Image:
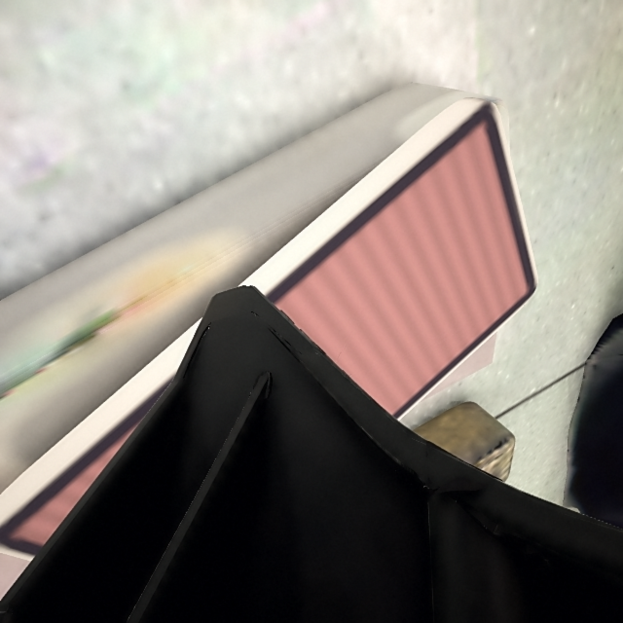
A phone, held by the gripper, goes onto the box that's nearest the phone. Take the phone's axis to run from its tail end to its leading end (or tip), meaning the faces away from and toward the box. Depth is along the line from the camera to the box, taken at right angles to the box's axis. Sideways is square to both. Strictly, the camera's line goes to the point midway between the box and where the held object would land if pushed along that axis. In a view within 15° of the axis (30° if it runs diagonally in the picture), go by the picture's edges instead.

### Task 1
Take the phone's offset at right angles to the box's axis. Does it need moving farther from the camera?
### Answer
No.
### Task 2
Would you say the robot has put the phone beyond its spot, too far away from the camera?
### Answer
Yes
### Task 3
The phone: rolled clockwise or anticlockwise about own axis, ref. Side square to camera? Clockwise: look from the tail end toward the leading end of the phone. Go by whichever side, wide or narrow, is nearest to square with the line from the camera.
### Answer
Anticlockwise
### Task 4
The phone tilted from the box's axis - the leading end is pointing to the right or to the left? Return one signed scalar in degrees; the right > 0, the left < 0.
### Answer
0
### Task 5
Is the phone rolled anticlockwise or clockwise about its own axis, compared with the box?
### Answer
Anticlockwise
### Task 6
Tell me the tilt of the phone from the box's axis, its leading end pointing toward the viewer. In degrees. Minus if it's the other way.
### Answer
-1
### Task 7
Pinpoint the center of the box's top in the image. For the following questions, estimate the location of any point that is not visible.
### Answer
[293, 352]
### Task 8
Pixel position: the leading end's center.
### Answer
[308, 373]
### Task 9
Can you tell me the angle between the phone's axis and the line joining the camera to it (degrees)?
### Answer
47°
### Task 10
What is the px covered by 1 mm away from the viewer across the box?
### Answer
2.2
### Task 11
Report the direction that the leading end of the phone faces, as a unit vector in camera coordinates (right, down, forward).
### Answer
[-0.47, -0.47, 0.75]
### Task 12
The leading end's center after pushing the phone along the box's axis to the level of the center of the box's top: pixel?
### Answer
[296, 359]
